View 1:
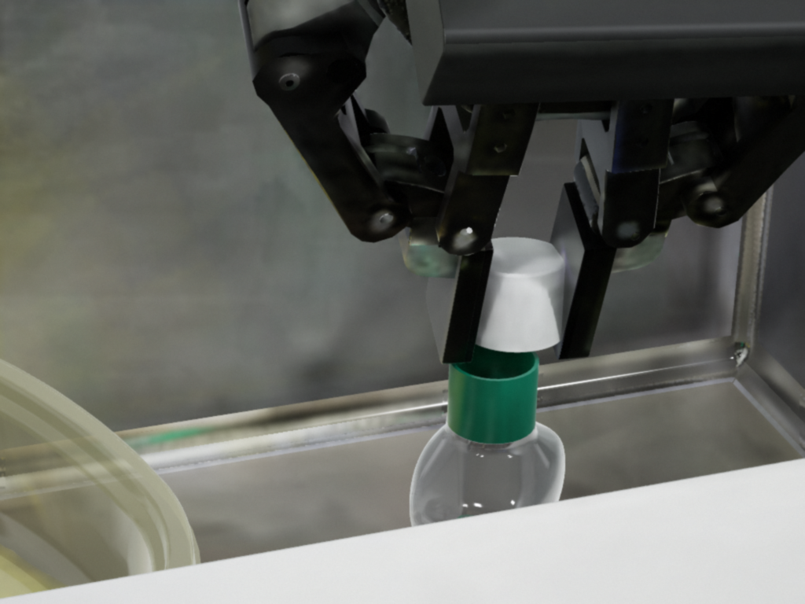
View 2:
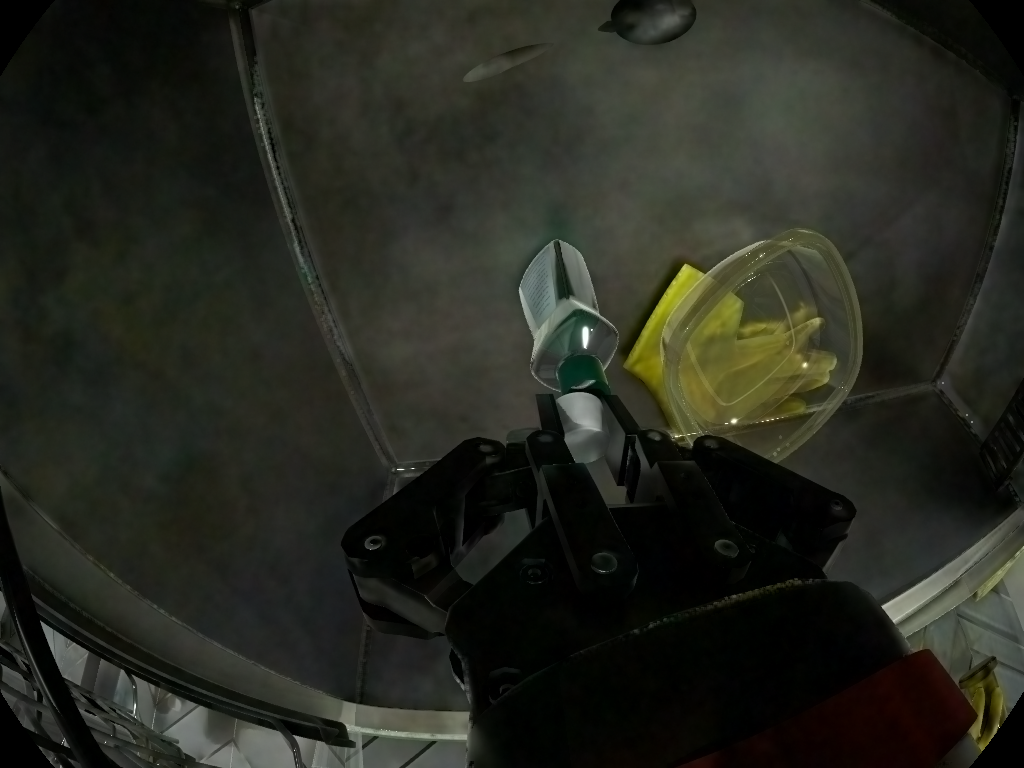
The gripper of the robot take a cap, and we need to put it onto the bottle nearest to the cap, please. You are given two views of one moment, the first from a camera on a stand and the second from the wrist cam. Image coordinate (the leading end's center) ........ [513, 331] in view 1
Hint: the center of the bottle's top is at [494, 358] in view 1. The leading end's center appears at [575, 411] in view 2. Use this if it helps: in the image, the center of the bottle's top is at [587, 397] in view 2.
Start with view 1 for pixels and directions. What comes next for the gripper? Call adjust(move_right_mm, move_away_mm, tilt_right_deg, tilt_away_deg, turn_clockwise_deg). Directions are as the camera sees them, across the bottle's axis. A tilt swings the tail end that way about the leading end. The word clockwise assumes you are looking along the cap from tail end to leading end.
adjust(-4.0, -5.1, 1, -4, 0)

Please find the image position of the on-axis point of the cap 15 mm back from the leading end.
[515, 270]

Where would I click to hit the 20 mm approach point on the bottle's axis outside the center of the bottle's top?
[498, 279]

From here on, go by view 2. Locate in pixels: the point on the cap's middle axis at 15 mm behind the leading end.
[580, 440]

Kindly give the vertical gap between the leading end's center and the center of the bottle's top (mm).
4.4 mm

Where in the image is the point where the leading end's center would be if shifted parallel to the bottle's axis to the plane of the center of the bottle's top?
[573, 404]

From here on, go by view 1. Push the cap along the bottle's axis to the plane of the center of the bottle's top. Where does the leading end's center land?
[512, 348]

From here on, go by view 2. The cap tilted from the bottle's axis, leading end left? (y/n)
No

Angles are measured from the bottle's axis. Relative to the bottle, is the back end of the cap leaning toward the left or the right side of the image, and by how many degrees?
Toward the left side, 1.8 degrees
